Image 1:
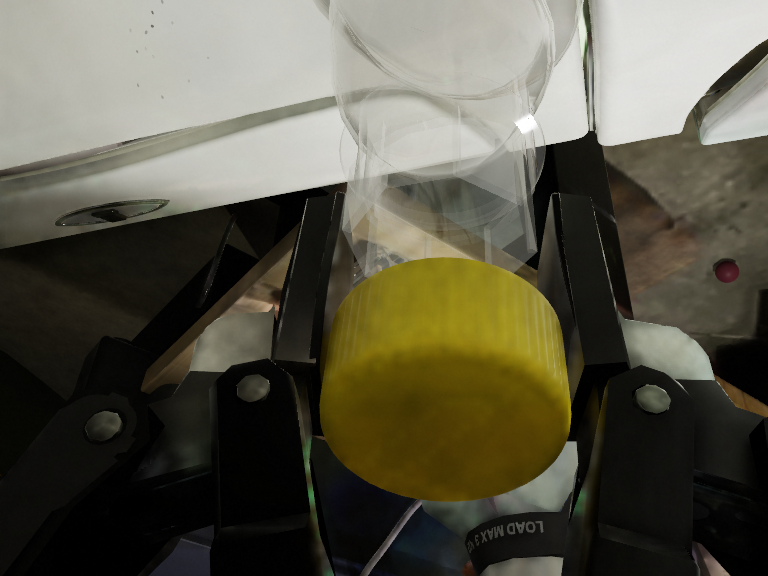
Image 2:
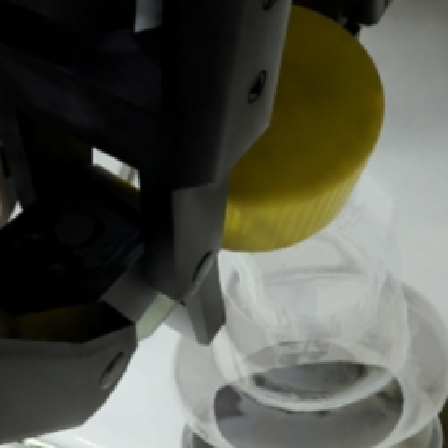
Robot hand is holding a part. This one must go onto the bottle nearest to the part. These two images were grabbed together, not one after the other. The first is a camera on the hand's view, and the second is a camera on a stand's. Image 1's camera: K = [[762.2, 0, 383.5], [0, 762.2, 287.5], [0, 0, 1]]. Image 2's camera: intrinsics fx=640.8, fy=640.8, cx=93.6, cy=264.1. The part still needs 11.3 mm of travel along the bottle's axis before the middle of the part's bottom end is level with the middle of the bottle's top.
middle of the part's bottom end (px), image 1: (444, 345)
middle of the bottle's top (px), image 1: (440, 241)
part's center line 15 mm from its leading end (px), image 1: (444, 423)
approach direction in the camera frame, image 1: [0.05, -0.78, 0.62]
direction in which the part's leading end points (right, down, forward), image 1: [0.07, -0.66, 0.75]
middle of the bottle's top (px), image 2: (310, 213)
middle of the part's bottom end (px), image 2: (245, 154)
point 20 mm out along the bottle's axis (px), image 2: (313, 141)
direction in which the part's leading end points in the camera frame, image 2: [0.12, 0.37, 0.92]
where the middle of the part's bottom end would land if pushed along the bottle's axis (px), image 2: (249, 192)
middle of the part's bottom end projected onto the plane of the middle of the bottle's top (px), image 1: (445, 287)
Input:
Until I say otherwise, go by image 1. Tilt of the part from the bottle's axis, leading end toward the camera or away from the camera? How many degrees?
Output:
away, 11°
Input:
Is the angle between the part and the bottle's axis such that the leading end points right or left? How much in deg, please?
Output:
0°
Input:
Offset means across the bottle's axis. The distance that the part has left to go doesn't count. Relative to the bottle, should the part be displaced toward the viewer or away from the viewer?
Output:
Toward the viewer
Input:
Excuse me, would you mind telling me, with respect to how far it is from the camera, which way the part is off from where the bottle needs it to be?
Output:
Too far from the camera
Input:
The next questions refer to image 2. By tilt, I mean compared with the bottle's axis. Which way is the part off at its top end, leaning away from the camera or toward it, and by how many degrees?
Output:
Toward the camera, 5°
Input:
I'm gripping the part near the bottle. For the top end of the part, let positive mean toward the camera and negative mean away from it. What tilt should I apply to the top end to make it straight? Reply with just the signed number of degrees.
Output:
-5
